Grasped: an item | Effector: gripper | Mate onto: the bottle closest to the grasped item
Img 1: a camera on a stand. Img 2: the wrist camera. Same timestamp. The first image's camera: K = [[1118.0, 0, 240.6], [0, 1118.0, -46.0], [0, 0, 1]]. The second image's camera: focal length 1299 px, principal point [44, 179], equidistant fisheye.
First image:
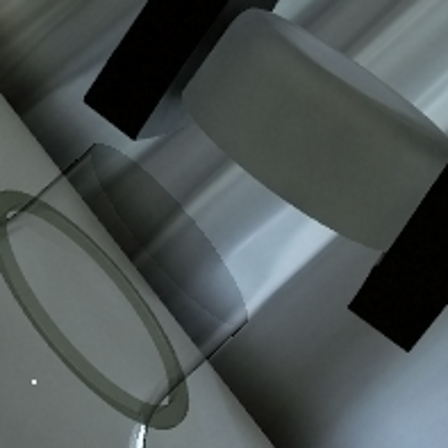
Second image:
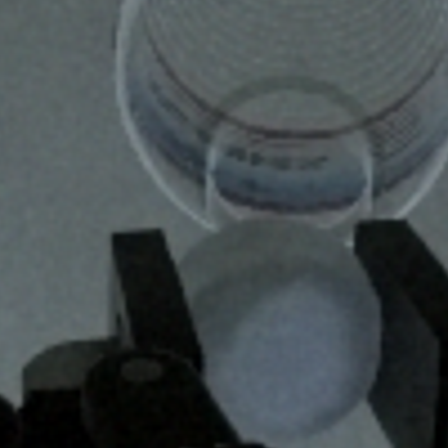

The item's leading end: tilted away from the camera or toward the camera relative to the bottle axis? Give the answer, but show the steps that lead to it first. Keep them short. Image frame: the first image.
If it were straight, the item would be seen about 83° from end-on
It's seen about 78° from end-on
Its tail end leans 83 - 78 = 5° toward the camera, so its leading end points away from the camera
Answer: away
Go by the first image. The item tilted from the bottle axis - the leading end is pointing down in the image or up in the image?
down
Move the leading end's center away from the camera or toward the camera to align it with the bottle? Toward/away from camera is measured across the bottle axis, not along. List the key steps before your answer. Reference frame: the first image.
The first image: leading end at [290, 166], bottle at [170, 231]
The second image: leading end at [263, 314], bottle at [288, 201]
Let g be the gap along the axis, d the offset away from the first image's camera, and s the offset downward in the first image
s ≈ 3.2 mm
In the first image it looks 13.8 mm out along the axis: 0.97 g + 0.23 d = 13.8
In the second image it looks 14.9 mm out along the axis: 0.46 g + 0.88 d + 0.06 s = 14.9
Solving: g = 11.7 mm, d = 10.6 mm
Answer: toward
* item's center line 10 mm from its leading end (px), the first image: [345, 89]
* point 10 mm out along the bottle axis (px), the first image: [247, 162]
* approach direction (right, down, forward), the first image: [-0.74, 0.67, 0.03]
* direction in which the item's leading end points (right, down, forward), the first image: [-0.56, 0.82, 0.08]
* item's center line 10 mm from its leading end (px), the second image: [278, 350]
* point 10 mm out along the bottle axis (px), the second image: [286, 238]
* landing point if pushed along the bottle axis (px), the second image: [267, 269]
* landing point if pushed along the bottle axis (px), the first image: [208, 240]
